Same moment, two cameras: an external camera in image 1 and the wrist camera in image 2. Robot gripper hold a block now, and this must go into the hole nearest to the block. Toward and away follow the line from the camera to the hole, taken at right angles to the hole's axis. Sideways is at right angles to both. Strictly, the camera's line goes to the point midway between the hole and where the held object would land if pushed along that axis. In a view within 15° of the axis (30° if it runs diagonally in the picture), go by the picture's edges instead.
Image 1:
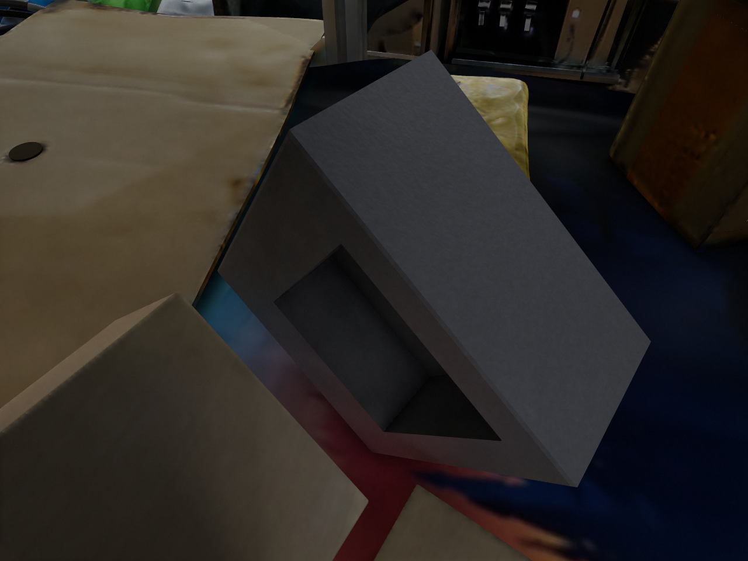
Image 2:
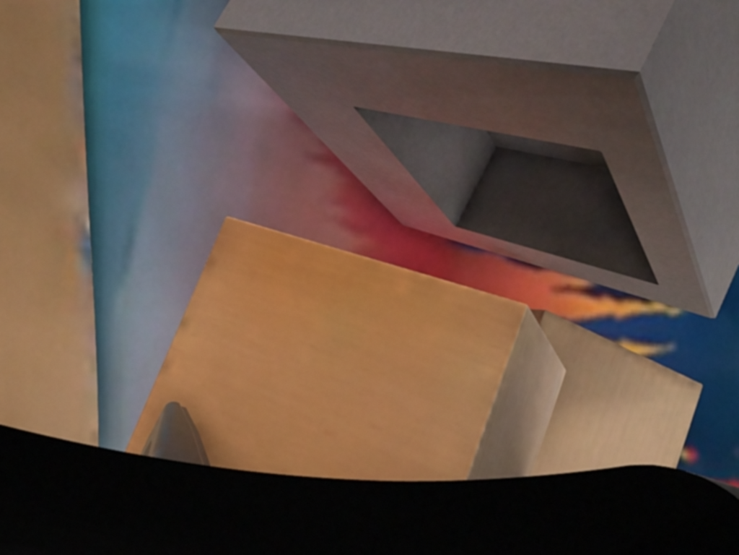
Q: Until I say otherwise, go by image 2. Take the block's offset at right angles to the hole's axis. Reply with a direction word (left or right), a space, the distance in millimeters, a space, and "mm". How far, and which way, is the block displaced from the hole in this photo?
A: left 9.1 mm

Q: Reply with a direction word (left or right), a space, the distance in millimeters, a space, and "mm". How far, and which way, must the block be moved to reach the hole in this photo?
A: right 9.1 mm

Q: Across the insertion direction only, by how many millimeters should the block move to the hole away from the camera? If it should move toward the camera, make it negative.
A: +16.0 mm

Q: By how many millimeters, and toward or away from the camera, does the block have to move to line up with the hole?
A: 16.0 mm away from the camera.

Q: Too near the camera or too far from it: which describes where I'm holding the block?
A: Too near the camera.

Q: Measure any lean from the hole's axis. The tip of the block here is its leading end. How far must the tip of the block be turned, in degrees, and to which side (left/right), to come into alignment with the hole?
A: 7 degrees, right

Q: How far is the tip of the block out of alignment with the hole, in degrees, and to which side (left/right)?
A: 7 degrees, left
